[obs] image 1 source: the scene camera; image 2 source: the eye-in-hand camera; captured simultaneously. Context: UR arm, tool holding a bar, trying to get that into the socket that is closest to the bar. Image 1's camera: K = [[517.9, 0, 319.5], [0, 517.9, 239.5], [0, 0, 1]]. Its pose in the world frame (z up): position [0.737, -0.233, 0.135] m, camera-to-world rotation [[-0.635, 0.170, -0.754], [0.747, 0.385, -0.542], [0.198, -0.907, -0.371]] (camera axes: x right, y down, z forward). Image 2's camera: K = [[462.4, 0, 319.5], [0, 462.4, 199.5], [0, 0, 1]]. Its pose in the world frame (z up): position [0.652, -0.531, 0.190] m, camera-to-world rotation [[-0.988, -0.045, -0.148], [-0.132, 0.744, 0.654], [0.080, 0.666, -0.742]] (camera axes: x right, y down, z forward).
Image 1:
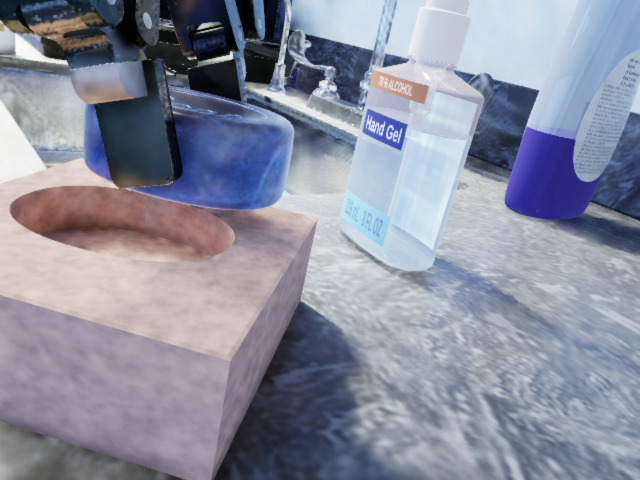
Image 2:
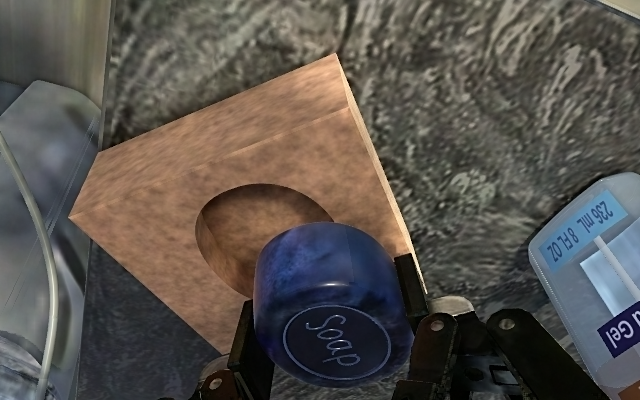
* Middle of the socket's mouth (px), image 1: (127, 219)
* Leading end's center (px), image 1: (185, 179)
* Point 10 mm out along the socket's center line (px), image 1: (129, 192)
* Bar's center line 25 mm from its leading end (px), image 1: (193, 113)
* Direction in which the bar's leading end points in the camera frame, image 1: [-0.20, 0.91, 0.37]
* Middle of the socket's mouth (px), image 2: (275, 252)
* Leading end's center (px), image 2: (330, 281)
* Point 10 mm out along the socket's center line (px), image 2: (275, 271)
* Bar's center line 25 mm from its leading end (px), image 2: (337, 336)
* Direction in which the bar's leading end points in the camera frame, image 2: [-0.09, -0.67, 0.74]
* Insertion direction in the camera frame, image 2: [-0.08, -0.67, 0.74]
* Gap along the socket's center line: 13.3 mm
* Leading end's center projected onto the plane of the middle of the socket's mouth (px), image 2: (327, 256)
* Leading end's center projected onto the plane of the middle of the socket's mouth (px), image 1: (182, 212)

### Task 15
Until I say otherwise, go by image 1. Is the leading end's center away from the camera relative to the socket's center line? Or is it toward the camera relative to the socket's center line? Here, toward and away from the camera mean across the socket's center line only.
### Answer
Away
